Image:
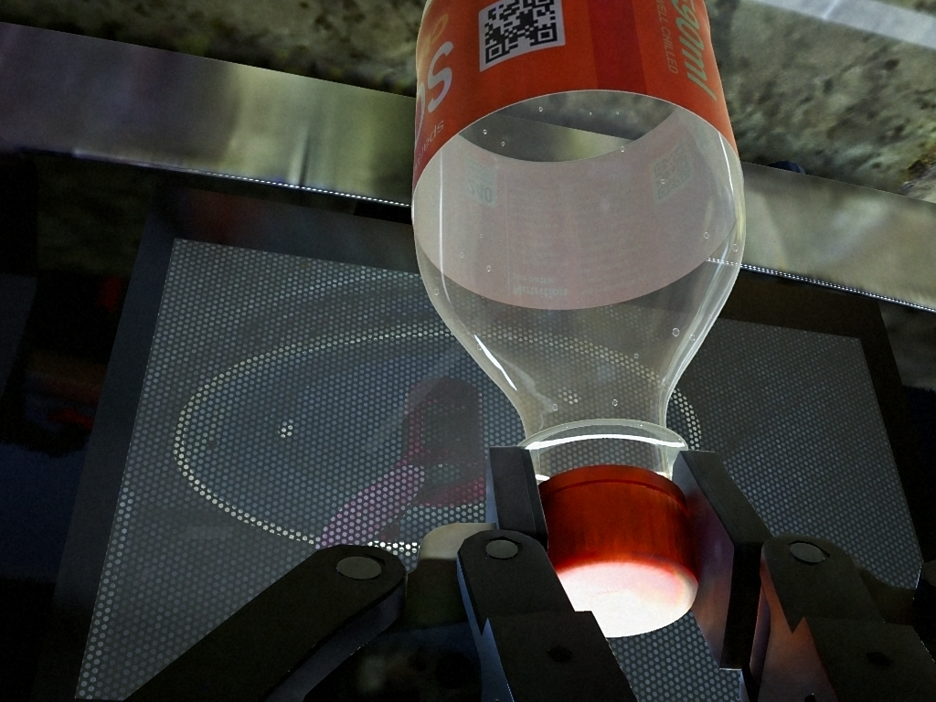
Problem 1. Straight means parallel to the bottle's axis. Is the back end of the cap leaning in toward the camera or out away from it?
toward
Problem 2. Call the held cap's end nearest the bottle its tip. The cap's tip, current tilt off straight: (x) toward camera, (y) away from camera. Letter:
y
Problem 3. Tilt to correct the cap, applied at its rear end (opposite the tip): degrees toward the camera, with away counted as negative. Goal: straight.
-11°
